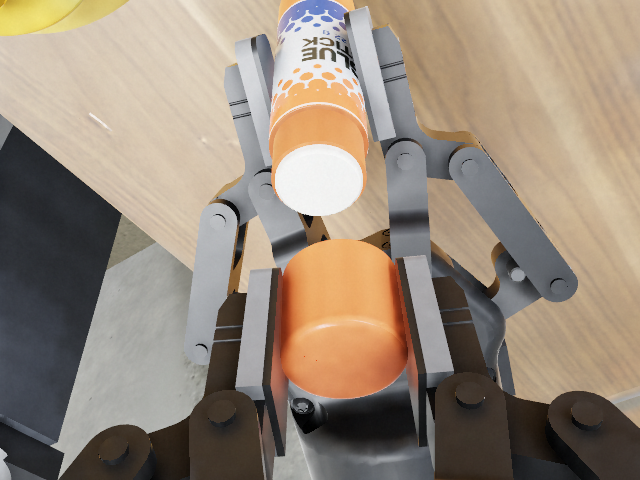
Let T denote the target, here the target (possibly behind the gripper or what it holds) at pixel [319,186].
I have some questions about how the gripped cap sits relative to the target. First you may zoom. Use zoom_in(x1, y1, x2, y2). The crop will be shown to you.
zoom_in(120, 140, 460, 480)
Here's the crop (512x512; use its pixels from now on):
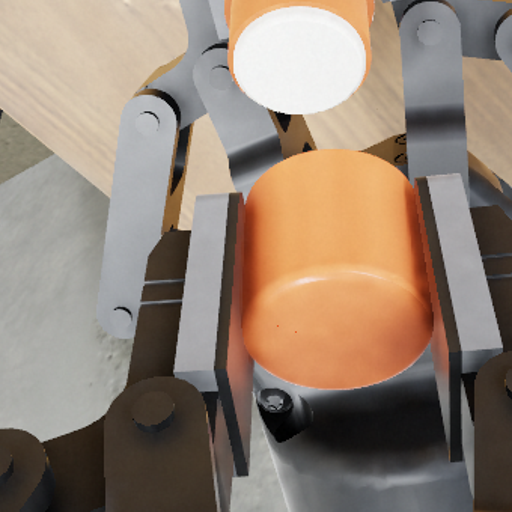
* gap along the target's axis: 26 mm
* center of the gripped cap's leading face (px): (331, 212)
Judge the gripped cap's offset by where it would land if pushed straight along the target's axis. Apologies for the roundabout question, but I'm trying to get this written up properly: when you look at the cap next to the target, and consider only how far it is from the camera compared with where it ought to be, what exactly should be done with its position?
Move it closer to the camera
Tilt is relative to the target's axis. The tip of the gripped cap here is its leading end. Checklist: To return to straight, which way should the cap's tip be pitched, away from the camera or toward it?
The tip should be pitched 3° toward the camera.
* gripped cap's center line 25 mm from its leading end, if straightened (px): (338, 345)
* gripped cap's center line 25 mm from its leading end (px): (338, 339)
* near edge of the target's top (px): (297, 16)
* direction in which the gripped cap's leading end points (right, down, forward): [-0.02, -0.66, 0.75]
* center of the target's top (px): (300, 69)
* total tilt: 3 degrees
